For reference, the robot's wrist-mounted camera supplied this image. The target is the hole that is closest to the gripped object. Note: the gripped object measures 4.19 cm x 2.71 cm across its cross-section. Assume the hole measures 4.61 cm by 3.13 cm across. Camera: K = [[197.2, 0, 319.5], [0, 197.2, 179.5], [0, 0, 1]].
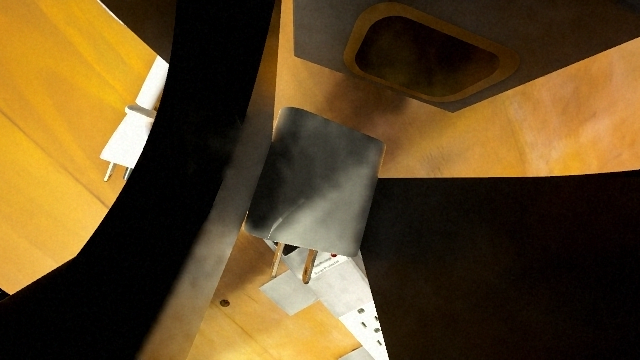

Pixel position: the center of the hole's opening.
[418, 65]
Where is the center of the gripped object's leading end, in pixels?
[330, 134]
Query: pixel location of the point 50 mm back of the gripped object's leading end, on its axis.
[294, 259]
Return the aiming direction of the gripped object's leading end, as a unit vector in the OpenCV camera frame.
[0.28, -0.96, 0.09]
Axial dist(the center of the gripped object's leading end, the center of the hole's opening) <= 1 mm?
No
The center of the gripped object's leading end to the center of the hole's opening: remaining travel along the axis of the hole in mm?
33 mm
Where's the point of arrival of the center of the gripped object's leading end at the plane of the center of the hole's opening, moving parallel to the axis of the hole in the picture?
[352, 56]
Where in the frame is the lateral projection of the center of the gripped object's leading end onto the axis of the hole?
[395, 149]
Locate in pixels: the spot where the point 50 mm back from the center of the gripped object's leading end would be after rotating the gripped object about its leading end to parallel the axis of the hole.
[295, 256]
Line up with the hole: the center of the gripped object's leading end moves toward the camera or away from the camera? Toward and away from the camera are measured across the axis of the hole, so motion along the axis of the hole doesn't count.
Toward
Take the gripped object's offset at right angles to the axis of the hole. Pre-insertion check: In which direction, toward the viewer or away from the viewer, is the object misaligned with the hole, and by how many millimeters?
Away from the viewer, 1 mm
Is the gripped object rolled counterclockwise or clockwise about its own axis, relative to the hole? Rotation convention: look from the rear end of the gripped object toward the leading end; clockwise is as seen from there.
Clockwise
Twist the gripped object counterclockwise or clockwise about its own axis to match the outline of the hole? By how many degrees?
Counterclockwise, 8°
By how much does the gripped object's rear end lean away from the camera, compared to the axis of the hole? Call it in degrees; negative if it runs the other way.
-4
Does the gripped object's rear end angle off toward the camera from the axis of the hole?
Yes
